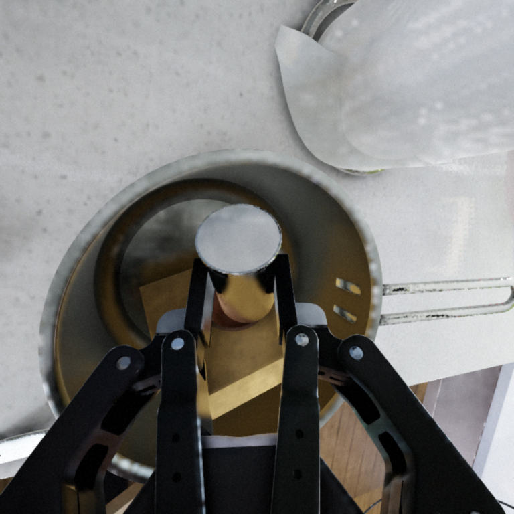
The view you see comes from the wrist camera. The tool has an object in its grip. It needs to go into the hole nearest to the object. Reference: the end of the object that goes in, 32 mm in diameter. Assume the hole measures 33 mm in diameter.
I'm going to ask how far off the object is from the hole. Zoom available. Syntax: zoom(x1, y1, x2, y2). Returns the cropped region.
zoom(140, 160, 340, 360)
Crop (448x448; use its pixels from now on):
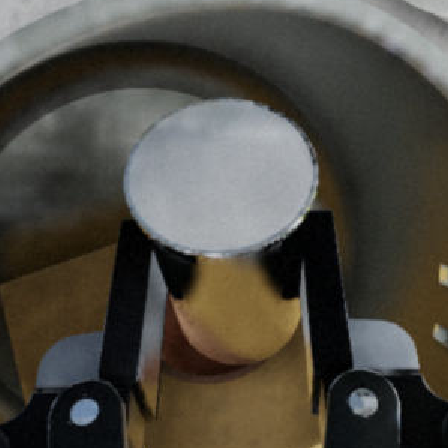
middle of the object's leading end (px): (239, 306)
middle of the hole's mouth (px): (213, 323)
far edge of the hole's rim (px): (208, 279)
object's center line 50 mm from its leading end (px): (225, 201)
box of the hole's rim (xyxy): [151, 278, 275, 375]
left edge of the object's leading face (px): (179, 316)
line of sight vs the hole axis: 40.4°
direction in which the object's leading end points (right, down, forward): [0.03, 0.53, 0.85]
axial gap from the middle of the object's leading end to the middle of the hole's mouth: 5 mm
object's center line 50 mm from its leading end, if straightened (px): (221, 147)
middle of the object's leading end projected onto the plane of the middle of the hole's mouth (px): (241, 319)
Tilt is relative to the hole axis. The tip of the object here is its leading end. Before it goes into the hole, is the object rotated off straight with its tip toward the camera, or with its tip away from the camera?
It's rotated with its tip away from the camera.
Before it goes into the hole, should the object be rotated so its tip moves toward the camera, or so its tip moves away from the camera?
It should be rotated so its tip moves toward the camera.
